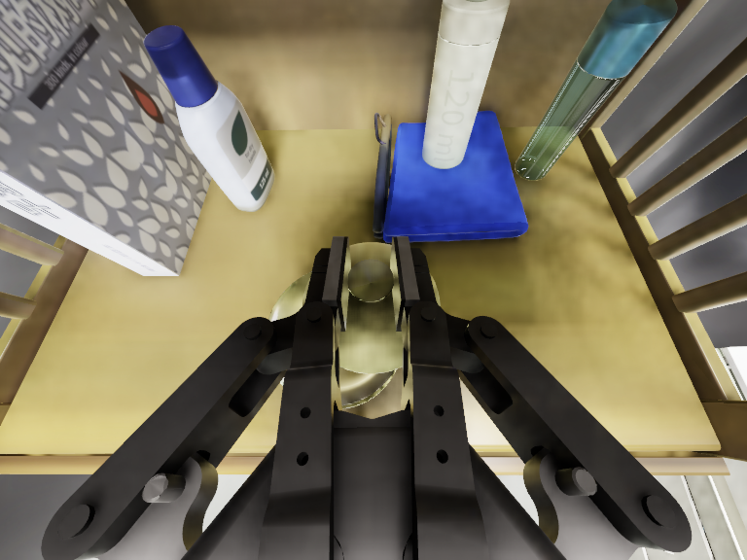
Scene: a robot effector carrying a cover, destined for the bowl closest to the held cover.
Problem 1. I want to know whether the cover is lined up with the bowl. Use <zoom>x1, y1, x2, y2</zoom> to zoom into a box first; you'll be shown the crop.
<zoom>180, 130, 540, 490</zoom>
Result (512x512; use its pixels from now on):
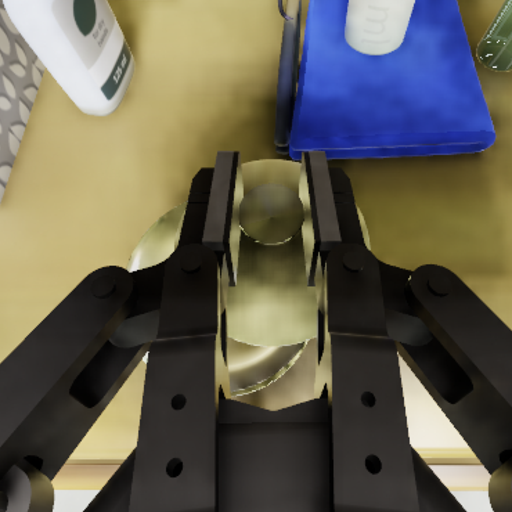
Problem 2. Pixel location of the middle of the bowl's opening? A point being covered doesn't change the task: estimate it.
[219, 282]
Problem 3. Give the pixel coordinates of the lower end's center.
[272, 243]
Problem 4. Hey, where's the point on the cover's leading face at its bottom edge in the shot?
[271, 346]
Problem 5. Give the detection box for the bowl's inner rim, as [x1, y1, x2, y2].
[127, 198, 312, 383]
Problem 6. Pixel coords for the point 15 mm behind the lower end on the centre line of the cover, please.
[271, 228]
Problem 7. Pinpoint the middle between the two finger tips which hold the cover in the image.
[271, 186]
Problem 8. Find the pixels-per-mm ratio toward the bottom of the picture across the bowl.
2.2
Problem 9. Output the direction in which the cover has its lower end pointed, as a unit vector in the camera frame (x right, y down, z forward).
[0.00, 0.41, 0.91]
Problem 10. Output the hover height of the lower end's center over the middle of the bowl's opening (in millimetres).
29.4
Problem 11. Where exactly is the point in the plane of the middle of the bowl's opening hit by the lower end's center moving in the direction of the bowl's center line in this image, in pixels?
[273, 264]
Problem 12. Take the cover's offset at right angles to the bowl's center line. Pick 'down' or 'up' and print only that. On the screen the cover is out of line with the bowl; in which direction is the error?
up
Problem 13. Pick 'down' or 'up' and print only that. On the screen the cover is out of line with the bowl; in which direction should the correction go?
down
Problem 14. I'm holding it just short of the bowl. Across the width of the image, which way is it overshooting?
To the right.
